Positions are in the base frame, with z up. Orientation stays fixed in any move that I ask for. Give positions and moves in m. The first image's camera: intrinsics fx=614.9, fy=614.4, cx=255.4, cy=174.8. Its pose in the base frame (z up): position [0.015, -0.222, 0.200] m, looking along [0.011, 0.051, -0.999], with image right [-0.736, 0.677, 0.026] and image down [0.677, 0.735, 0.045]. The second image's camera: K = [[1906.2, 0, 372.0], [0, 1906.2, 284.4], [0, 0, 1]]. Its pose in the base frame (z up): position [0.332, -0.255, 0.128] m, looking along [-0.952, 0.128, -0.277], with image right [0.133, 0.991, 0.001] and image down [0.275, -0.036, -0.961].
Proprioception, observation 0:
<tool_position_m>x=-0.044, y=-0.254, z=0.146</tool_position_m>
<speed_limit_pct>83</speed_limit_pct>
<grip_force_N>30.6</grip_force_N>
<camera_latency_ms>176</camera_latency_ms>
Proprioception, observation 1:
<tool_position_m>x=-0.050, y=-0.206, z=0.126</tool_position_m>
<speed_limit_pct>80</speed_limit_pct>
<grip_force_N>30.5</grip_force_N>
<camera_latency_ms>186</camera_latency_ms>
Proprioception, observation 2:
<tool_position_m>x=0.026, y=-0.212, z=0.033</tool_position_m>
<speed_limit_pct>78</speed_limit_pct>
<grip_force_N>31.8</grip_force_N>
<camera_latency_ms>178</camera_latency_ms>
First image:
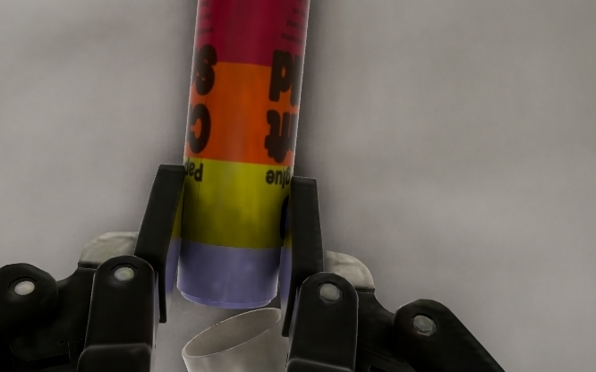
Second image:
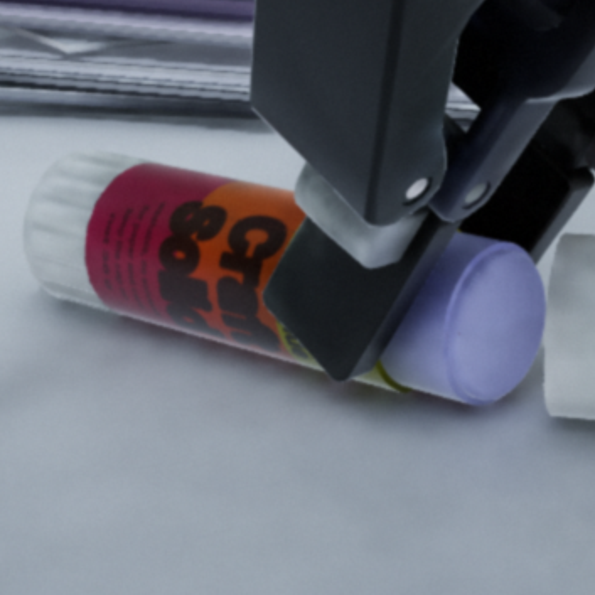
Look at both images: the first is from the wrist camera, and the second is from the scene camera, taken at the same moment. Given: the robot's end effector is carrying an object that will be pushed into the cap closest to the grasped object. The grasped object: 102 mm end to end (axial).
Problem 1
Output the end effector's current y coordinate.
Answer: -0.212 m
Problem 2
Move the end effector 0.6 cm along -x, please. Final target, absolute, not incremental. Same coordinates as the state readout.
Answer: x=0.020, y=-0.212, z=0.033
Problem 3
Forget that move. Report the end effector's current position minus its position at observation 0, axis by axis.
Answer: x=0.070, y=0.042, z=-0.113
